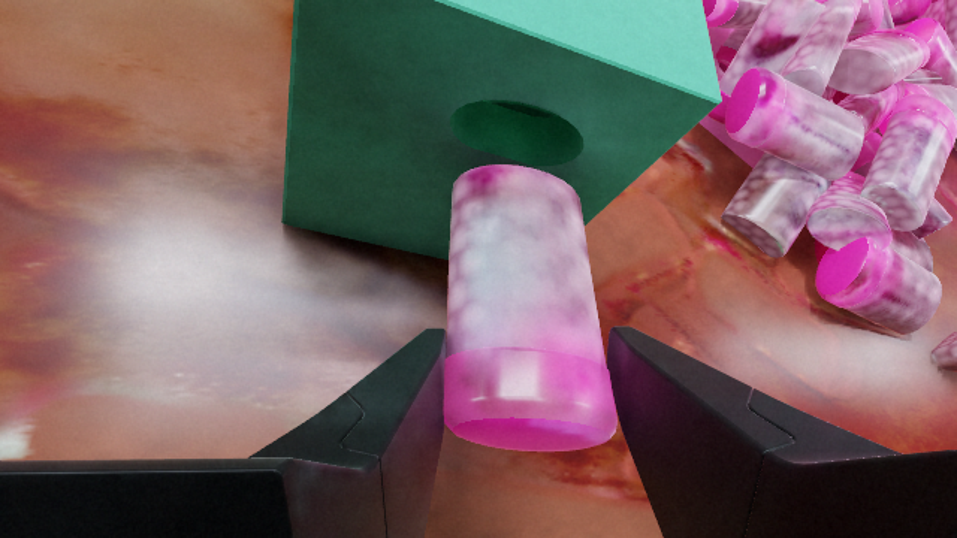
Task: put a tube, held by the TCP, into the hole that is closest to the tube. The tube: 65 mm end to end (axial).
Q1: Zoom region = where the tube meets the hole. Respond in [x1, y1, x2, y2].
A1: [280, 48, 770, 538]
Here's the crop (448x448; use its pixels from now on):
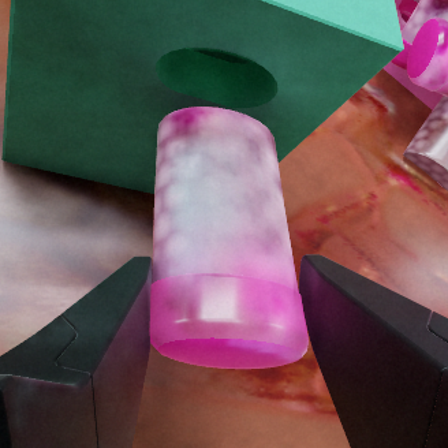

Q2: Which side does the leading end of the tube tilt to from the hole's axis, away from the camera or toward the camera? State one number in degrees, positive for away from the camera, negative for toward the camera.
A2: +7

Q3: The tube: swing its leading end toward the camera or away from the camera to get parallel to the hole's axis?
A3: toward

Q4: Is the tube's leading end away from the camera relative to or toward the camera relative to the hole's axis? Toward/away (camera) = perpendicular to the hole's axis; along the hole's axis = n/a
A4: away

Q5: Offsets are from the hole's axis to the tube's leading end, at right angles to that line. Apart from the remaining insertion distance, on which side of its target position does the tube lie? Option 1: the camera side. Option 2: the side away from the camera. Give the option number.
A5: 2

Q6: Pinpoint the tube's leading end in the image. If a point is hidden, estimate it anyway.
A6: (219, 131)

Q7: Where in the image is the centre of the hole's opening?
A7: (219, 78)

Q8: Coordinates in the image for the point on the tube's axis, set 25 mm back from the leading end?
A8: (223, 204)

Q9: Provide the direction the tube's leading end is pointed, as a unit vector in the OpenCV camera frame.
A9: [0.00, -0.84, 0.55]

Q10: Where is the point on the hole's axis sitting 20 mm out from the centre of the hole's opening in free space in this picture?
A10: (217, 136)

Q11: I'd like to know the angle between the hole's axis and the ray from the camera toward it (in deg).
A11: 49°

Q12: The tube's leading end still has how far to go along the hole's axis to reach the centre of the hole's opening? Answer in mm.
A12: 11.9 mm

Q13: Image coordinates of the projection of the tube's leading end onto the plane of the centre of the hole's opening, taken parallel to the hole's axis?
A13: (220, 99)
